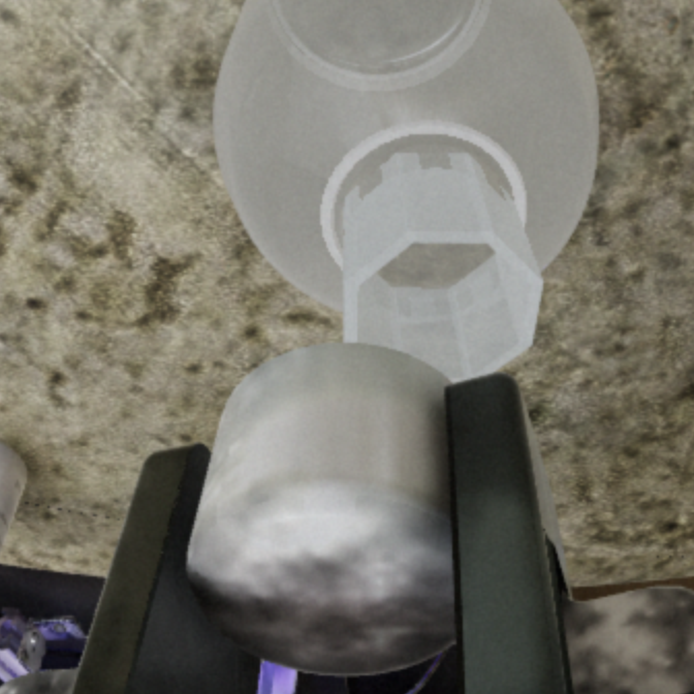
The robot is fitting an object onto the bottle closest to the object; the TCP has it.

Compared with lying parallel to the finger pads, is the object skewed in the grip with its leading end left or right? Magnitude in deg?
0 deg
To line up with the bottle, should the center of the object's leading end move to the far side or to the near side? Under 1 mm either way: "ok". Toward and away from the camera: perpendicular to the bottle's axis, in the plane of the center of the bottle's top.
Near side
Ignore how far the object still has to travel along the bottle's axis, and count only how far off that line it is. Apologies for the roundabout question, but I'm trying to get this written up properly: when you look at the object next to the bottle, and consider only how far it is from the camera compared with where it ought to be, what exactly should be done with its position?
Move it closer to the camera
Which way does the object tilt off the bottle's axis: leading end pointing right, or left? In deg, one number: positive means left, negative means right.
-3
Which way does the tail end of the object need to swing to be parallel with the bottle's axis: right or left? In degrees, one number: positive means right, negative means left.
3
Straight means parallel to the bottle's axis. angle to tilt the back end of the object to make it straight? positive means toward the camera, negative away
-4°
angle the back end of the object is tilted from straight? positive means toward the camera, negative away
+4°
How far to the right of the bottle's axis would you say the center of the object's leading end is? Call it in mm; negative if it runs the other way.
-11.9
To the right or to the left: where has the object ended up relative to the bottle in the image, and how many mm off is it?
To the left, 11.9 mm
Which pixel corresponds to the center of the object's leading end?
(347, 446)
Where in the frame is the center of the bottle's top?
(443, 316)
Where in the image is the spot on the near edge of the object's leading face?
(333, 342)
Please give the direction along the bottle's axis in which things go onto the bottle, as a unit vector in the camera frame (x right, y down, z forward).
[0.01, -0.49, 0.87]
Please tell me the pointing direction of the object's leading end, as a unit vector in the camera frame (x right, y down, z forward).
[0.07, -0.43, 0.90]
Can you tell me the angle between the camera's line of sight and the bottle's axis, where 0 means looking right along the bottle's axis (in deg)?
39 deg
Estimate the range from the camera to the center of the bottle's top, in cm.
9.2 cm
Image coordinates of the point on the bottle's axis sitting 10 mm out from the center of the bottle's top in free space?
(454, 376)
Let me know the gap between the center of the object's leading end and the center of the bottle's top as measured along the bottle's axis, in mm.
8.6 mm
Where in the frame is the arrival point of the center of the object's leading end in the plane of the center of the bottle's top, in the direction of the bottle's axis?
(346, 393)
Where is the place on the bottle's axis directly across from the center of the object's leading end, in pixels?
(452, 367)
